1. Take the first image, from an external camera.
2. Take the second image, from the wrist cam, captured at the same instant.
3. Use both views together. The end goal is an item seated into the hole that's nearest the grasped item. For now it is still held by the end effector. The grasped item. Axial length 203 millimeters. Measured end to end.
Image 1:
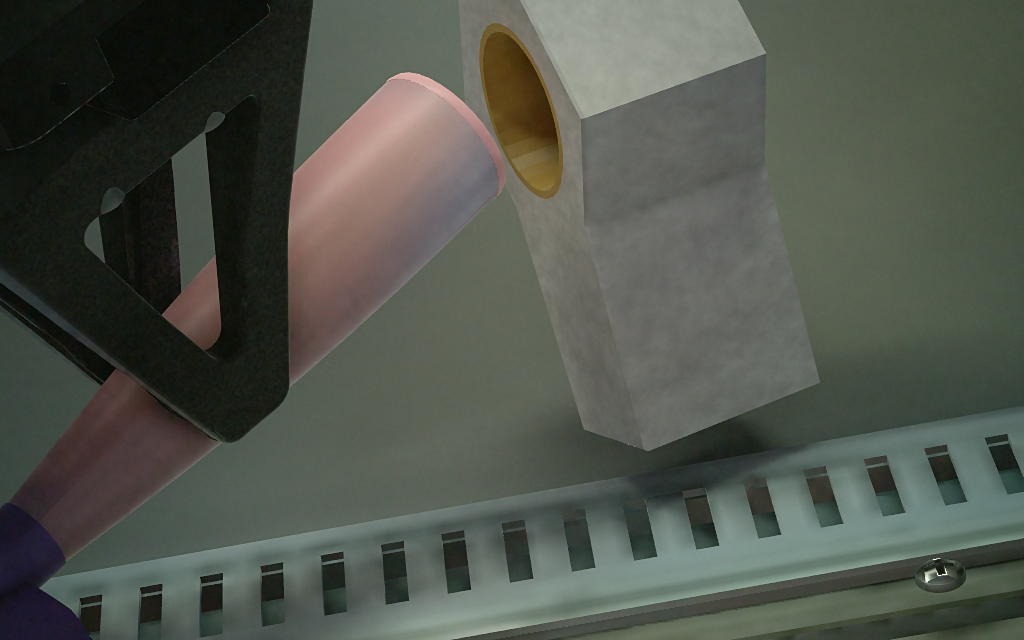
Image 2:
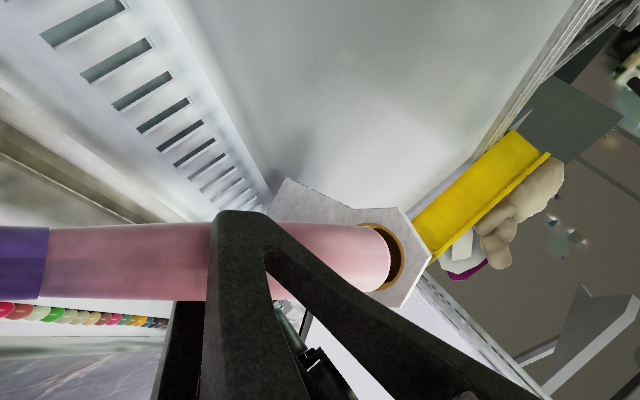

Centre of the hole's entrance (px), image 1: (520, 111)
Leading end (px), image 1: (452, 131)
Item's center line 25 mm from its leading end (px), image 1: (355, 217)
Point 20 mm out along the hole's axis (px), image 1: (419, 147)
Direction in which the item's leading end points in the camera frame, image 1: [0.65, -0.61, 0.44]
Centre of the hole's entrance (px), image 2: (370, 255)
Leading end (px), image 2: (364, 257)
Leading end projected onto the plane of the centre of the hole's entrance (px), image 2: (371, 256)
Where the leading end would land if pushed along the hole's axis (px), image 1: (519, 108)

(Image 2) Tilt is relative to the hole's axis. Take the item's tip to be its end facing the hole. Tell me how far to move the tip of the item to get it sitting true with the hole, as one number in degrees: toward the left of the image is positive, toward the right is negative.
22°

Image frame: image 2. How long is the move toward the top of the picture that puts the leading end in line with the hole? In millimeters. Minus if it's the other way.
0.2

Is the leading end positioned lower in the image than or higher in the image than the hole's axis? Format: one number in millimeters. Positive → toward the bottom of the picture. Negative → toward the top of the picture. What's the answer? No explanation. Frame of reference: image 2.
0.2

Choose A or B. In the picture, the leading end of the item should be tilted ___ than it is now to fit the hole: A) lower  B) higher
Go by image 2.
A

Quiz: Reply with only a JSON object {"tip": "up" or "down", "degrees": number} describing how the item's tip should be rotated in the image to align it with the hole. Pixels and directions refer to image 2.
{"tip": "down", "degrees": 2}

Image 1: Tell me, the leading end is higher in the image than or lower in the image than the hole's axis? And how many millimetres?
0.6 mm higher

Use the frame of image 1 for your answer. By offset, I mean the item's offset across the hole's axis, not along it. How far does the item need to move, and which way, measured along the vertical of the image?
0.6 mm toward the bottom
